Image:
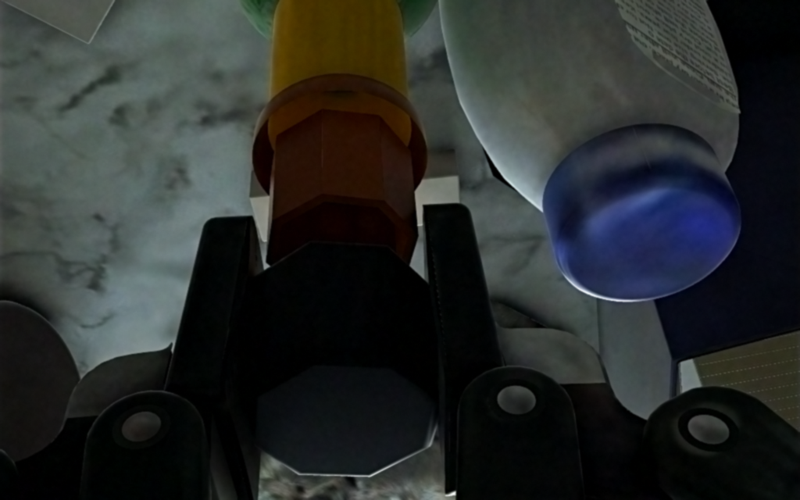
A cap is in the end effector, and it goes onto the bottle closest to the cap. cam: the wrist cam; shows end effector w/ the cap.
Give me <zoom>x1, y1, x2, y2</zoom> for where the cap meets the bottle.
<zoom>90, 70, 520, 500</zoom>
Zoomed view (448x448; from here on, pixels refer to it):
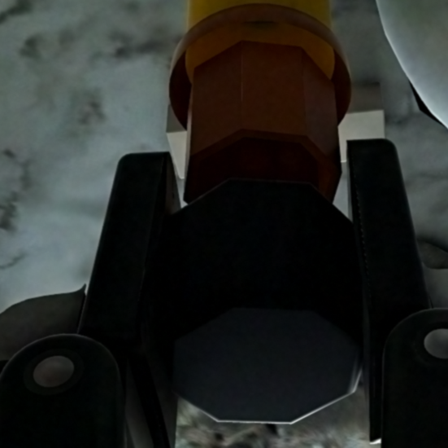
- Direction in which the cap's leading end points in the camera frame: [-0.06, -0.67, 0.74]
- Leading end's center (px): (260, 241)

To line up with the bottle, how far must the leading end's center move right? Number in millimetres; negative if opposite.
0.3

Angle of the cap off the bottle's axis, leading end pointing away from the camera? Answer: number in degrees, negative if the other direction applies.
4
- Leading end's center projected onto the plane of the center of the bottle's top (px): (260, 218)
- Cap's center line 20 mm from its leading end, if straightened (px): (262, 365)

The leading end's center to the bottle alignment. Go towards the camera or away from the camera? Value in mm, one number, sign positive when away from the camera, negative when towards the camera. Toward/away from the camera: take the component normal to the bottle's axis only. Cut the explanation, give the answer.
-6.6

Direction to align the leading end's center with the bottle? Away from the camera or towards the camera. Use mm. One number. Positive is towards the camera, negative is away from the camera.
6.6
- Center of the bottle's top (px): (262, 186)
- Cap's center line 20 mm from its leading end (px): (263, 358)
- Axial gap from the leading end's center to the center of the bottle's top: 4.2 mm

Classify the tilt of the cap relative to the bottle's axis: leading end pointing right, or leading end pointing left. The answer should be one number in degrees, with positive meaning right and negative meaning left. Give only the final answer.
0
